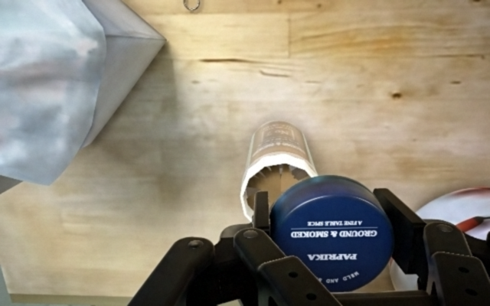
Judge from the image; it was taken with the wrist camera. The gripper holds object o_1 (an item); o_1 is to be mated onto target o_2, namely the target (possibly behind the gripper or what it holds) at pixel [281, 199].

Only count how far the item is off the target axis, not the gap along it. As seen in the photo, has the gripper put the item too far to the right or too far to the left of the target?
It has put it too far to the right.
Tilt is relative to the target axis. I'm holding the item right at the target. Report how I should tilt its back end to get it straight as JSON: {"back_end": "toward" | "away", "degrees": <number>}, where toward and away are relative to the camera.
{"back_end": "toward", "degrees": 5}
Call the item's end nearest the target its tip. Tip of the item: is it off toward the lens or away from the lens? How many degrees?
Toward the lens, 5°
